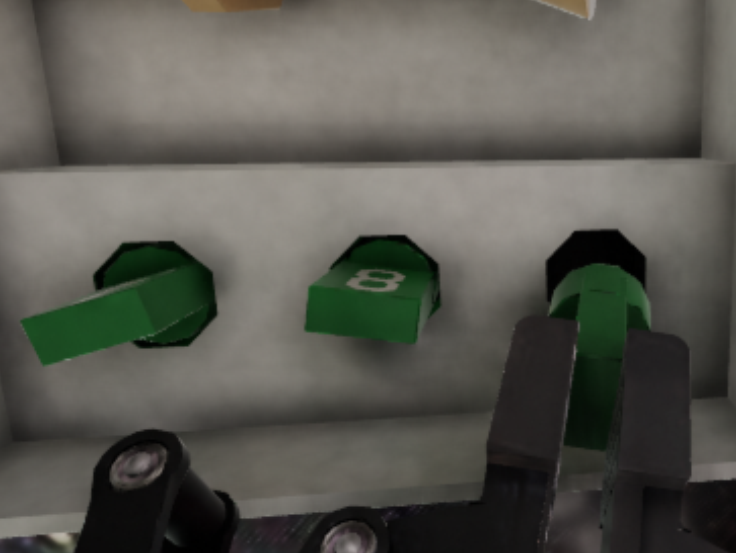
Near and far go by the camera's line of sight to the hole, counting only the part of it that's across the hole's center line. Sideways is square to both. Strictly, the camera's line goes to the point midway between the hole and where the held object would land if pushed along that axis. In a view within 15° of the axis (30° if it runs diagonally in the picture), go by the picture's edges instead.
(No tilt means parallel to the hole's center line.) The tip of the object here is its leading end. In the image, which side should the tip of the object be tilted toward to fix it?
Left
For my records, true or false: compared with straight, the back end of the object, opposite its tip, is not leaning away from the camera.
False
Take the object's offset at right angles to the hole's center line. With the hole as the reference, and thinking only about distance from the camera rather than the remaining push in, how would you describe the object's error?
Further from the camera than the target
